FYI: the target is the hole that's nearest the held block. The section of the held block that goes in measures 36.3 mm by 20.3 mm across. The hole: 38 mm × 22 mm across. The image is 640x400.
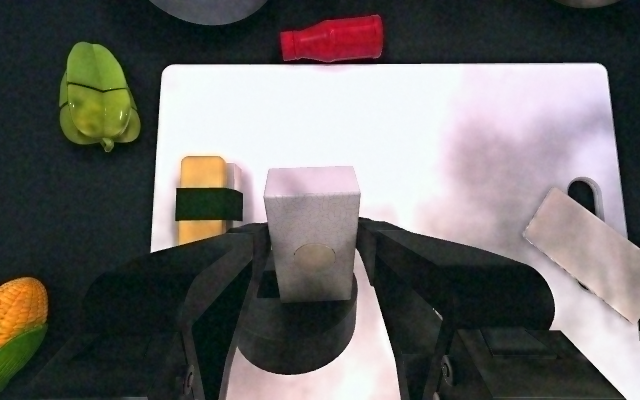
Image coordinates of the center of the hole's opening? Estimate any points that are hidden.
[293, 282]

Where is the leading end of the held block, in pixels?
[315, 285]

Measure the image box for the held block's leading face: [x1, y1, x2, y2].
[280, 269, 350, 304]

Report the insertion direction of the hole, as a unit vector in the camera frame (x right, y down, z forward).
[0.01, 0.90, 0.45]

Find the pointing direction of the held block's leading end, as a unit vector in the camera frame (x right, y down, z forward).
[0.01, 0.79, 0.61]

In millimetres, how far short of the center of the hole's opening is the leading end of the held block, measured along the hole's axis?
3 mm

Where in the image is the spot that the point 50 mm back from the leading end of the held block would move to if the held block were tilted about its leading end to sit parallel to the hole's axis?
[313, 204]

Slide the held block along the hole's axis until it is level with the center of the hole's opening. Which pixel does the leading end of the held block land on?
[315, 289]

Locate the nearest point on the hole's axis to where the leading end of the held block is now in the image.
[292, 278]

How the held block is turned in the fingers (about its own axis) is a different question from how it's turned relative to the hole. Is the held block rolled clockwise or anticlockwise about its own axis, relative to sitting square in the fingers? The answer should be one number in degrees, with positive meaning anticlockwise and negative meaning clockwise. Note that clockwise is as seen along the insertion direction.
+2

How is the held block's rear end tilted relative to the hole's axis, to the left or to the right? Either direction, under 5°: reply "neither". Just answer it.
neither

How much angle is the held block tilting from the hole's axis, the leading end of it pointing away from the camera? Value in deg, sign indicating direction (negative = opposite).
+11

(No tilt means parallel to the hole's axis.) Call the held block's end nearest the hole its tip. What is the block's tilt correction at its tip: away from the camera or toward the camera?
The tip needs 11° toward the camera.

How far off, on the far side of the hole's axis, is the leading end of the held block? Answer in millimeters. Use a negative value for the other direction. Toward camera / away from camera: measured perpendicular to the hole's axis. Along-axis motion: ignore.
-7

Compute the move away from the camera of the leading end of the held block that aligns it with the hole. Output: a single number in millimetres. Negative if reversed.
+7
